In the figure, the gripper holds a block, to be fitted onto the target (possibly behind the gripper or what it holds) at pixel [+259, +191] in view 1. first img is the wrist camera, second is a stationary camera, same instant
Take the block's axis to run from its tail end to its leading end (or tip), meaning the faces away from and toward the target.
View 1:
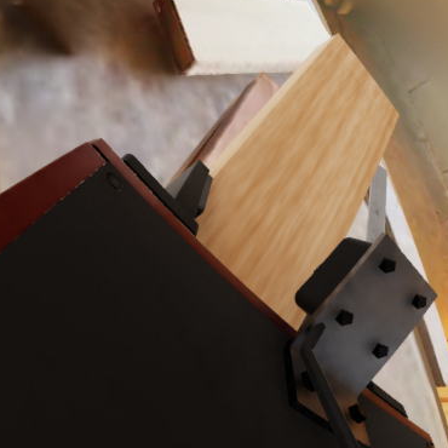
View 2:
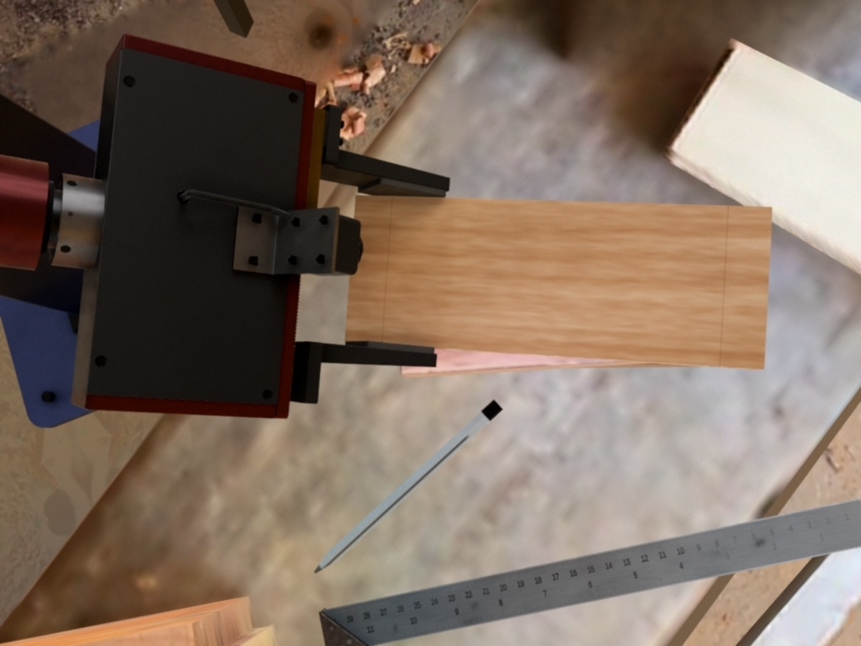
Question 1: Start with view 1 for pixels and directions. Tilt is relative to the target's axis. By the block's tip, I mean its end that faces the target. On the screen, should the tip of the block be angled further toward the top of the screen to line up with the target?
No
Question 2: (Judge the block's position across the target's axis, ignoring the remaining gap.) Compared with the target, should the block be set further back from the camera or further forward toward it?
Further back
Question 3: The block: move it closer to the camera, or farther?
Farther
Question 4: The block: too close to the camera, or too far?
Too close
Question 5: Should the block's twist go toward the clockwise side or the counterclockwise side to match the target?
counterclockwise
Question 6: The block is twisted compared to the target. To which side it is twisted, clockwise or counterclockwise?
Clockwise
